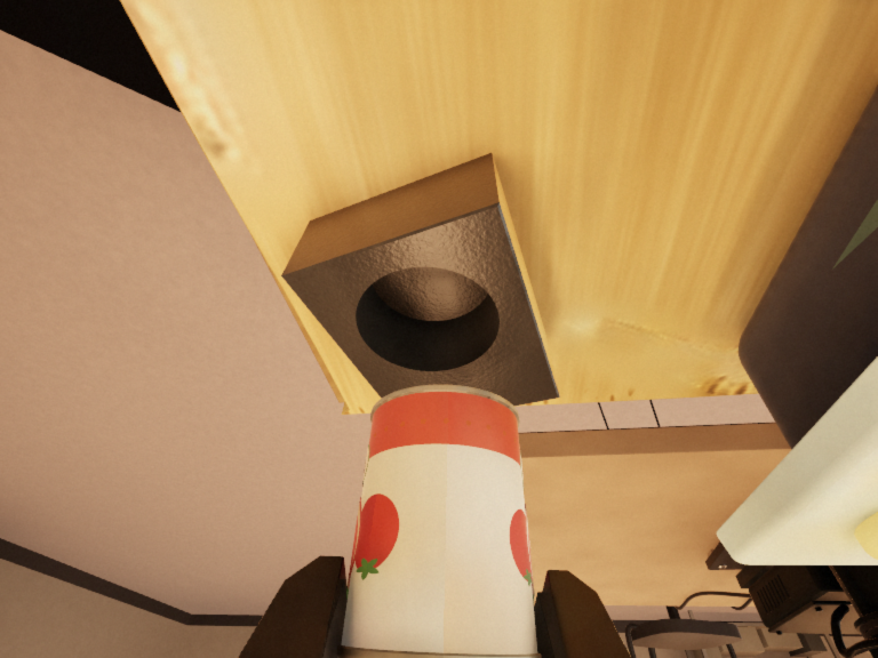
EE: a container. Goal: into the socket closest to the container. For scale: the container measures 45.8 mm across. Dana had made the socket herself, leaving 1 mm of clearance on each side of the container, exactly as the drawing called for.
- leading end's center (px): [444, 418]
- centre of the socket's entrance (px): [427, 325]
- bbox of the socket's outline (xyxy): [355, 267, 499, 371]
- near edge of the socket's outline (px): [429, 267]
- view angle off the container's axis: 66°
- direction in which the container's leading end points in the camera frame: [0.03, -0.80, 0.59]
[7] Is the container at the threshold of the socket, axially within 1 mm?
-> no
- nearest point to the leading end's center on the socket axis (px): [422, 389]
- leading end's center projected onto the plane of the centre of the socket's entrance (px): [446, 355]
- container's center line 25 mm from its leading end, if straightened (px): [442, 498]
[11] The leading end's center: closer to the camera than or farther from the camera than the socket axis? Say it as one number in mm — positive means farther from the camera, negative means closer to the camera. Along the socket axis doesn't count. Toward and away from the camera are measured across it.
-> 14.5
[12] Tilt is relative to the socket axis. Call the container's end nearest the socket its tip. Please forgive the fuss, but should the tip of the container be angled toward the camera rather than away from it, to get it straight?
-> No
